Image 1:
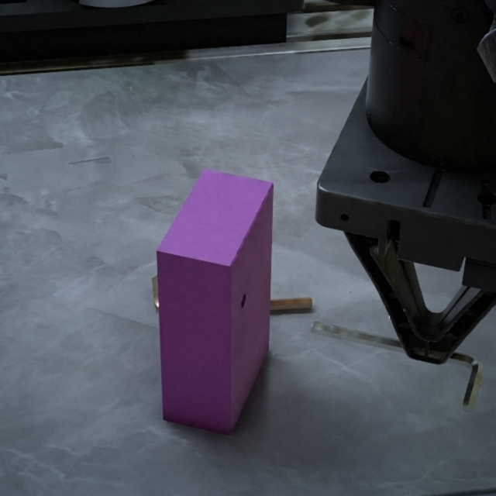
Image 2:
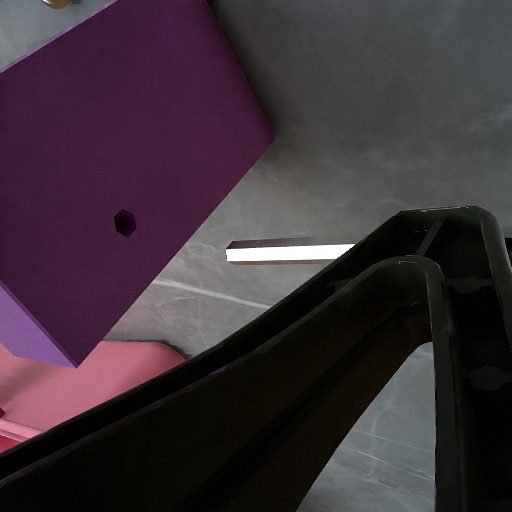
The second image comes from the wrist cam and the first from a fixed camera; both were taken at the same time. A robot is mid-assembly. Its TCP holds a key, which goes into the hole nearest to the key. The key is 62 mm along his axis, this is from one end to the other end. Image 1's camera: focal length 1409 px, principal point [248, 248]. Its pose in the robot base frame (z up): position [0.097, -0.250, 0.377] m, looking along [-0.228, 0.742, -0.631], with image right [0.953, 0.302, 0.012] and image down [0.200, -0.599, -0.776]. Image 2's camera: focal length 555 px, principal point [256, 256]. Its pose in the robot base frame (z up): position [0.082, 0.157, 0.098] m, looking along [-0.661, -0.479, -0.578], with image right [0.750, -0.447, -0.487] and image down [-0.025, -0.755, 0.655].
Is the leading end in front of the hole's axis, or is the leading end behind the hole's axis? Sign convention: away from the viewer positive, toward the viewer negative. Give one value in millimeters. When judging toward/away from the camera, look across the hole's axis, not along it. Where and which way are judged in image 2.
+2.8
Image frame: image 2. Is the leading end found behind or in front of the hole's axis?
behind
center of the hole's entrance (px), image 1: [243, 301]
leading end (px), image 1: [312, 326]
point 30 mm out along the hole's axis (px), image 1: [323, 318]
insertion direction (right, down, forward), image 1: [-0.95, -0.20, 0.23]
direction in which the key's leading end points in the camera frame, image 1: [-0.95, -0.20, 0.24]
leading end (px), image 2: [231, 253]
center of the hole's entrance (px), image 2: [125, 223]
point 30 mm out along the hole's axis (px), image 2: [225, 212]
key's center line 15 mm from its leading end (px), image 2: [297, 251]
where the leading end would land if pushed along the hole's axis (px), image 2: [139, 256]
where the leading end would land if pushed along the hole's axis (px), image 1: [236, 310]
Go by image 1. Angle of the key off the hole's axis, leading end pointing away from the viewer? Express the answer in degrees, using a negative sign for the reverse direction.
+1
